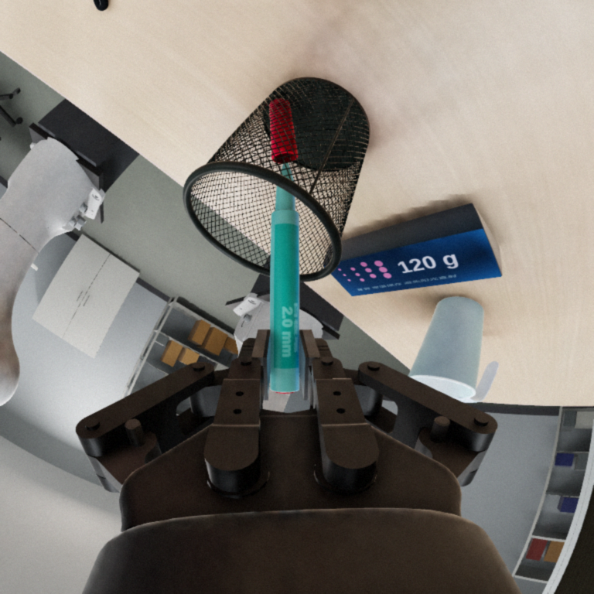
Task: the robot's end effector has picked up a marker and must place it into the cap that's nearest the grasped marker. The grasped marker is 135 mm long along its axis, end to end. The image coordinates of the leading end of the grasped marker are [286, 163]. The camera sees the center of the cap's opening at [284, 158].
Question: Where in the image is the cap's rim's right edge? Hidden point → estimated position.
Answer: [296, 157]
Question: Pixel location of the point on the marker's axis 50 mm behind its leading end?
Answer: [285, 238]
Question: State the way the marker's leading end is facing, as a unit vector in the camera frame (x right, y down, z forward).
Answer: [0.00, -0.99, 0.10]
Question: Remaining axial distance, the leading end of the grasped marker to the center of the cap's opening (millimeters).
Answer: 3.3 mm
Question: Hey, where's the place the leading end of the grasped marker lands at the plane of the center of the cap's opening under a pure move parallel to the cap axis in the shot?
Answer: [285, 158]
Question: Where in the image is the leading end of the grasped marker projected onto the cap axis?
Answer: [285, 162]
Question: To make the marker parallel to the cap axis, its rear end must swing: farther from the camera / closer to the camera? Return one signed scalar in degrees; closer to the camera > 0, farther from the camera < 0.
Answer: -7
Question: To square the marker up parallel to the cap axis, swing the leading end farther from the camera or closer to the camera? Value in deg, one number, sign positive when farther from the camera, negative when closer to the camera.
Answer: -7
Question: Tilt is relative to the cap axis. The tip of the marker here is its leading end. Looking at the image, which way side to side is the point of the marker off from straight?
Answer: Right
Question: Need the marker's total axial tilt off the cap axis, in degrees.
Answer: 9°
